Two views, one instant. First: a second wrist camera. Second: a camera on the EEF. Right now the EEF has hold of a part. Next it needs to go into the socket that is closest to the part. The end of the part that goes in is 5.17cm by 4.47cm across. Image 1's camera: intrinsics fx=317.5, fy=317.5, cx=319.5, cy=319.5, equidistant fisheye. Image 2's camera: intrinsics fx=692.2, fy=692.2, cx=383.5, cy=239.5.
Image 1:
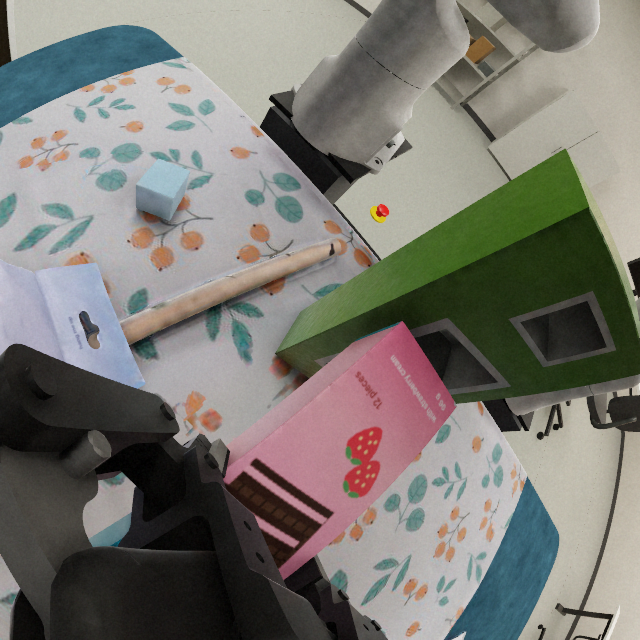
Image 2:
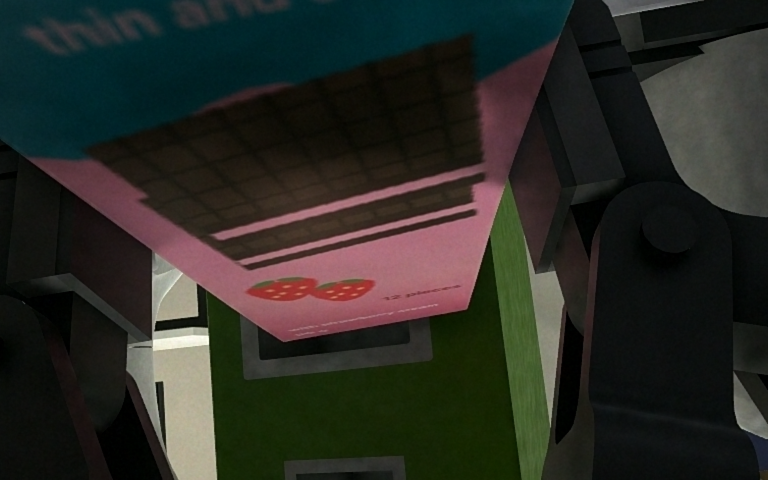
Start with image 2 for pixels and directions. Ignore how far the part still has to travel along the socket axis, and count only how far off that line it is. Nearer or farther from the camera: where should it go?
farther

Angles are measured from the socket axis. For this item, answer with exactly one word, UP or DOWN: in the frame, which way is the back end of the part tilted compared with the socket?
UP

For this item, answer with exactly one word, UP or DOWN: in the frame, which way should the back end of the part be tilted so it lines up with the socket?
DOWN

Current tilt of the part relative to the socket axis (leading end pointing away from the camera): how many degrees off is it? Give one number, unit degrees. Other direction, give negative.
18

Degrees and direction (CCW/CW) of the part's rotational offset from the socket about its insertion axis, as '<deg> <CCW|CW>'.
5 CCW

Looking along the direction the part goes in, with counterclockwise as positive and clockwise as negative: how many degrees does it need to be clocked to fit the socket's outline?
-5°

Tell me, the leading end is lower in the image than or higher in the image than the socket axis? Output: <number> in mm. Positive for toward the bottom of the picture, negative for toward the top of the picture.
-10.8
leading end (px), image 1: (405, 369)
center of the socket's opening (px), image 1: (442, 364)
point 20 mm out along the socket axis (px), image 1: (433, 395)
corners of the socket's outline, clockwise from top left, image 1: (386, 346), (446, 327), (498, 382), (439, 390)
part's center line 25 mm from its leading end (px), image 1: (374, 400)
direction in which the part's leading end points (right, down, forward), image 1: [0.73, -0.52, 0.44]
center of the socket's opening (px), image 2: (325, 279)
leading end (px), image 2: (363, 248)
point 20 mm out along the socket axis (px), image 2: (292, 274)
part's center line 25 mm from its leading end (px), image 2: (355, 221)
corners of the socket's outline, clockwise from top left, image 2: (249, 221), (395, 192), (412, 344), (259, 360)
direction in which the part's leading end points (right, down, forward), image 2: [0.05, 0.27, 0.96]
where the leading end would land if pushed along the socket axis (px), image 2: (385, 253)
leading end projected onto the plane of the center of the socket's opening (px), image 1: (413, 345)
